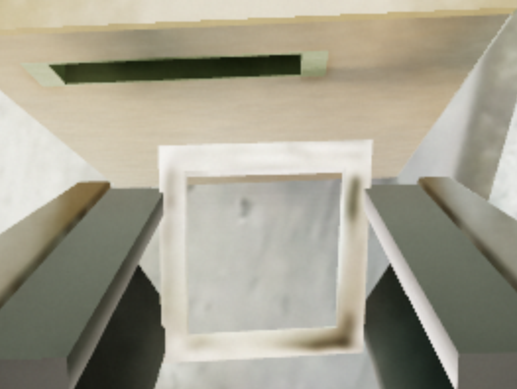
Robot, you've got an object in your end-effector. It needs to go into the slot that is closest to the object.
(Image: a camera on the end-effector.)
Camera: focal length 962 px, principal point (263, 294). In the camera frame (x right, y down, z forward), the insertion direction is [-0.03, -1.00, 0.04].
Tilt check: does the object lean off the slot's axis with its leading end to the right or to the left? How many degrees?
0 degrees

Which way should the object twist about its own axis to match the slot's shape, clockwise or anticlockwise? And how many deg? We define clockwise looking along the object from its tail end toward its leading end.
anticlockwise, 2 degrees

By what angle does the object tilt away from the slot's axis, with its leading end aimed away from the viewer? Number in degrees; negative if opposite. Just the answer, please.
-2

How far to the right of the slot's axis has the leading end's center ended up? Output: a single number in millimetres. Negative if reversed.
11
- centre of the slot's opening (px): (178, 69)
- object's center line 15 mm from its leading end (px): (268, 258)
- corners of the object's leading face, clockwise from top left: (158, 145), (372, 139), (367, 147), (162, 152)
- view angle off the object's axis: 81 degrees
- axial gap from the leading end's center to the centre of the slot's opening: 10 mm
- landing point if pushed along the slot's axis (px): (262, 72)
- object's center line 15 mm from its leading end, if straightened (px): (269, 258)
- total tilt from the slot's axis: 2 degrees
